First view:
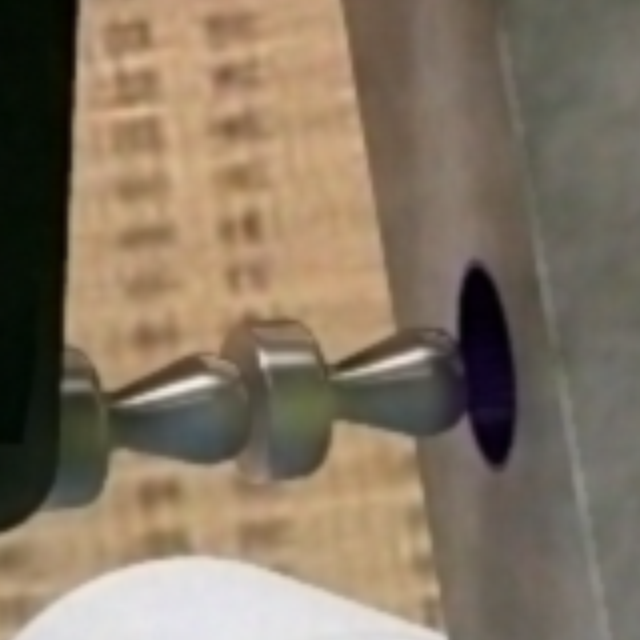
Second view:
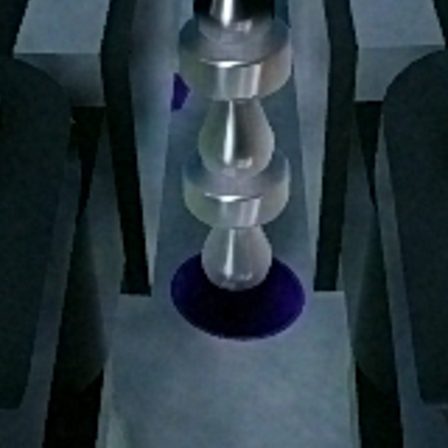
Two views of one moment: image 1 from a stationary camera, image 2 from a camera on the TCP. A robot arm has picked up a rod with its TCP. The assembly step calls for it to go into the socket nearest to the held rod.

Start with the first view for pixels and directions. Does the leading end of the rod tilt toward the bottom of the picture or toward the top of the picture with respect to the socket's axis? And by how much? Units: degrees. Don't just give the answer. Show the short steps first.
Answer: Leading end at (455, 377)
20 mm back along its center line: (181, 411)
If it were straight, that would be at (172, 410)
The difference has a component of 2.9 px toward the bottom of the picture
At about 14.76 px/mm, that's 2.9 / 14.76 = 0.2 mm
Its tail end leans asin(0.2 / 20) = 1° that way, so its leading end points toward the top of the picture
=> up, 1 degree

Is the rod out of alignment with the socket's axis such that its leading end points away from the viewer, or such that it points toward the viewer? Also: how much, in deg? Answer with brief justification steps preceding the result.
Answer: If it were straight, the rod would be seen about 75° from end-on
It's seen about 69° from end-on
Its tail end leans 75 - 69 = 6° toward the viewer, so its leading end points away from the viewer
=> away, 6 degrees

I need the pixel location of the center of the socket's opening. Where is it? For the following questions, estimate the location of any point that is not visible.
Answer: (486, 365)

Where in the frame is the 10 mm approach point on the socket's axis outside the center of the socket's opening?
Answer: (346, 381)

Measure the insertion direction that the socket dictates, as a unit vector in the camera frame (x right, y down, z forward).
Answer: [0.95, -0.10, 0.31]

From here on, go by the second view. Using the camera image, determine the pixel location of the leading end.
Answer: (236, 273)

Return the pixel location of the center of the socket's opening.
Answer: (237, 292)

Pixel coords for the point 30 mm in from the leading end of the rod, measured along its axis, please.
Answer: (234, 44)

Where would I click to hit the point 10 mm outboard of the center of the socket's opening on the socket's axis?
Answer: (248, 226)

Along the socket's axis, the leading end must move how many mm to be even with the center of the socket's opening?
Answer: 2.3 mm

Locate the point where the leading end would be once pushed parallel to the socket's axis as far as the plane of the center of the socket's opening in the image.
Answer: (234, 288)

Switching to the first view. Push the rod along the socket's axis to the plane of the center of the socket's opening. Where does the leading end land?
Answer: (488, 373)
